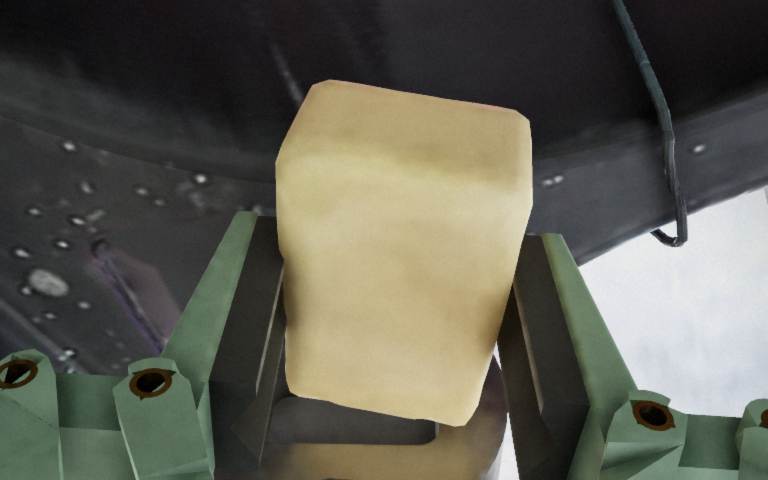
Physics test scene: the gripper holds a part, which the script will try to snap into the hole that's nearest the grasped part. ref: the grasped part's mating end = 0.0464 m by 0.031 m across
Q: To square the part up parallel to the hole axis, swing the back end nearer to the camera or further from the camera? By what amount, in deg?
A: 1° further
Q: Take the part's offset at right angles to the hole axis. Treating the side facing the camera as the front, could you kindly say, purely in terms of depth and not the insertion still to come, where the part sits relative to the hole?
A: In front of it
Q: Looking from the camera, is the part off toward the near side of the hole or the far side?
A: Near side
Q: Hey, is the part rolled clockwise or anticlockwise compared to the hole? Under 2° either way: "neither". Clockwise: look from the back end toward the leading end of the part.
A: clockwise
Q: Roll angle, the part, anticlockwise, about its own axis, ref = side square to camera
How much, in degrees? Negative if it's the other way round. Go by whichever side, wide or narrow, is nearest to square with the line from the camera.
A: -4
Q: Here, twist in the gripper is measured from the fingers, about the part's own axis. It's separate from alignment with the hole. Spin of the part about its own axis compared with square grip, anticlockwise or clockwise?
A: clockwise
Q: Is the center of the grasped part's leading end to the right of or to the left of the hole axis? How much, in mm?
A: 10.0 mm right
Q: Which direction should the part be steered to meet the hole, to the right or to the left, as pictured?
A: It should be steered to the left.
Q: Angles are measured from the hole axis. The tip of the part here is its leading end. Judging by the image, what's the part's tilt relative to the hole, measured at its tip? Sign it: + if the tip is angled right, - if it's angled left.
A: -6°
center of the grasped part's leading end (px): (385, 371)
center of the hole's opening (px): (347, 391)
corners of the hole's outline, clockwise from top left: (266, 344), (437, 346), (440, 445), (246, 442)
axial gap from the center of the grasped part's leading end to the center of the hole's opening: 8.9 mm
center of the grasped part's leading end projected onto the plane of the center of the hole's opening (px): (386, 393)
